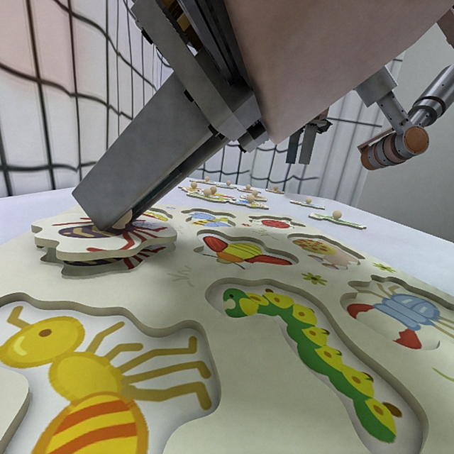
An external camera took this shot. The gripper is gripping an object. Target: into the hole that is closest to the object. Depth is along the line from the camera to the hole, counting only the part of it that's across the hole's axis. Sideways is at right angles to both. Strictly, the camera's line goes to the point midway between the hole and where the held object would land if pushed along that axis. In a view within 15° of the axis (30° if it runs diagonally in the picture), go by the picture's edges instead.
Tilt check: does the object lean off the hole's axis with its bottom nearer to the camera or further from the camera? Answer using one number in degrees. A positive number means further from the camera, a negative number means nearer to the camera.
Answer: 0

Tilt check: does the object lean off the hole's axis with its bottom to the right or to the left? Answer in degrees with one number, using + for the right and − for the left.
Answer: -2

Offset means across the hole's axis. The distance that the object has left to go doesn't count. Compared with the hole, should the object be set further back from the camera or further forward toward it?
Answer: Further back

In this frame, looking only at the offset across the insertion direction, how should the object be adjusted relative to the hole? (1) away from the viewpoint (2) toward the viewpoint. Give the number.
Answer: 1

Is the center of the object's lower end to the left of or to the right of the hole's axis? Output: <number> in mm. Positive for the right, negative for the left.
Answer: -0.7

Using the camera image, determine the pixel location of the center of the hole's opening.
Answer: (114, 245)

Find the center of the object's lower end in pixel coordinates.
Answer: (113, 234)

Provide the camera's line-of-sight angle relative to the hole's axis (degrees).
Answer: 68

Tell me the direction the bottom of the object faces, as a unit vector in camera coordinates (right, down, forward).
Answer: [-0.17, 0.95, 0.26]

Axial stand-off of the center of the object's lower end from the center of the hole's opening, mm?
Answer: 7.7 mm

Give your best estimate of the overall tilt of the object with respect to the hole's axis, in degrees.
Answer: 2
